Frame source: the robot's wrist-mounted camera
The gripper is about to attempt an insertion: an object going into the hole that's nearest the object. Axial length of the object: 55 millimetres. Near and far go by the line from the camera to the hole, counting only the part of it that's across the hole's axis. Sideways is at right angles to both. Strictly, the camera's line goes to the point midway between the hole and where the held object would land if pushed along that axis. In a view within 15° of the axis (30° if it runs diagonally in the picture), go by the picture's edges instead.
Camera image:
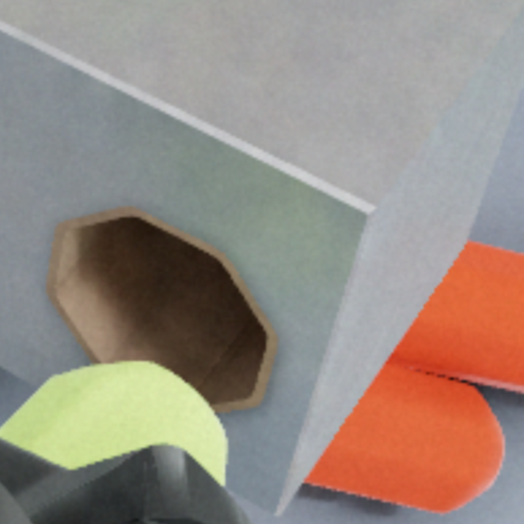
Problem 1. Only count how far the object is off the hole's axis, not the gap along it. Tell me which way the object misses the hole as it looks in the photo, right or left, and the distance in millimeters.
Right, 6.3 millimeters

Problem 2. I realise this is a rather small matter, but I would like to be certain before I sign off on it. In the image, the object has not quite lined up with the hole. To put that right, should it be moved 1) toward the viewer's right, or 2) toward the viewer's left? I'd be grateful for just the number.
2

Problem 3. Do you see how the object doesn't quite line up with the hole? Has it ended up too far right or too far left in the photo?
It's ended up too far right.

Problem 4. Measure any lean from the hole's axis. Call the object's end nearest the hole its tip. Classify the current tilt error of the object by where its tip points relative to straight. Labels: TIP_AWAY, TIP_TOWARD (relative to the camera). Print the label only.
TIP_TOWARD

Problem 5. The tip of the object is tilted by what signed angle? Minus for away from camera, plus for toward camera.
+13°

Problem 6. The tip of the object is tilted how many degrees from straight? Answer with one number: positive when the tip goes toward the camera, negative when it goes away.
+13°

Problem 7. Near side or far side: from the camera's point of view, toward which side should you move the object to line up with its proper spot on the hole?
Far side

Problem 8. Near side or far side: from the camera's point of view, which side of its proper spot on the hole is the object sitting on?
Near side

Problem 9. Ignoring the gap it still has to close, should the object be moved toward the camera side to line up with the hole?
No

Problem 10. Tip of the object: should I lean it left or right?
Left.

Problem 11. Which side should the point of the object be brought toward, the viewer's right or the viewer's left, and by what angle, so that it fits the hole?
The viewer's left, 6°

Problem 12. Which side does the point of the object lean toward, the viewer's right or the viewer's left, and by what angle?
The viewer's right, 6°
